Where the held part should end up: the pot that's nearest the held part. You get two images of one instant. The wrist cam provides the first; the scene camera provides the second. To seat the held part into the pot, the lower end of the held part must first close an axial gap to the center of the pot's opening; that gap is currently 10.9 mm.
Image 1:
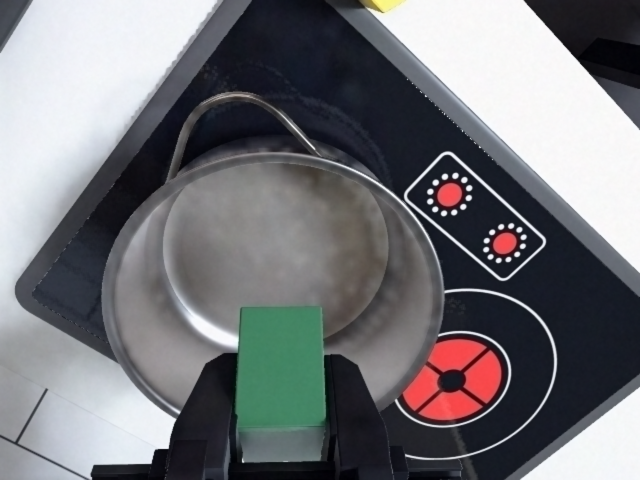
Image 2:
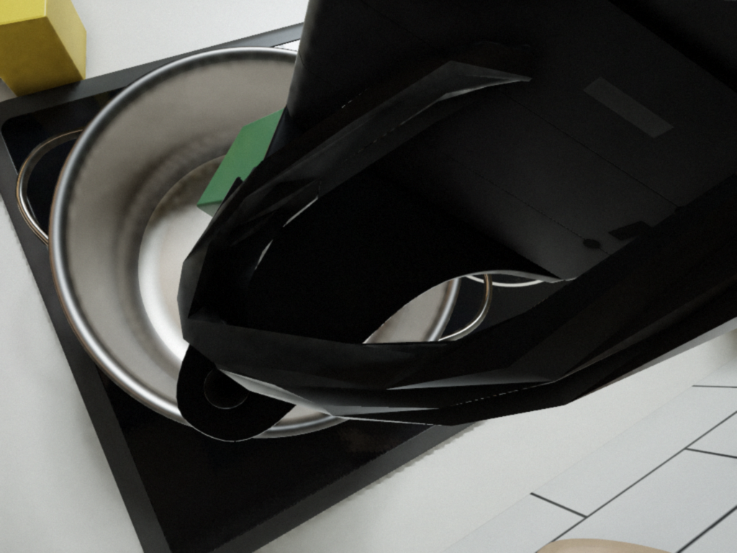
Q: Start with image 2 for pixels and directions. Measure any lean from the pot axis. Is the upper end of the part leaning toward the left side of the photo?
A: No

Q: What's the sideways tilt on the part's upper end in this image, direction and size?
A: Right, 27°

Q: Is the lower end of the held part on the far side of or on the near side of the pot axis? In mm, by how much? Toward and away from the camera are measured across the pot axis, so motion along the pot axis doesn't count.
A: 2 mm to the far side

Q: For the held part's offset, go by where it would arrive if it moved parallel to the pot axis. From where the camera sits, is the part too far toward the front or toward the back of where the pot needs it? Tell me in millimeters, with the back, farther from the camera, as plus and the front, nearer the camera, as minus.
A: +2 mm

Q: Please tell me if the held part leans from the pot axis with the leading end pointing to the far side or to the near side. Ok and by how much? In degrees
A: 13° to the far side
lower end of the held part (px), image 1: [282, 332]
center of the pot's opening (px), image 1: [276, 316]
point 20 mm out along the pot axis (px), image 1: [276, 350]
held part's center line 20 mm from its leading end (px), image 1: [281, 389]
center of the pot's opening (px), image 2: [275, 225]
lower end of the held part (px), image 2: [277, 206]
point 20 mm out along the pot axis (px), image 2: [277, 201]
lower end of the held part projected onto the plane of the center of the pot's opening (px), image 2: [275, 219]
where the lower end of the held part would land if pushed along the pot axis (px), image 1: [281, 315]
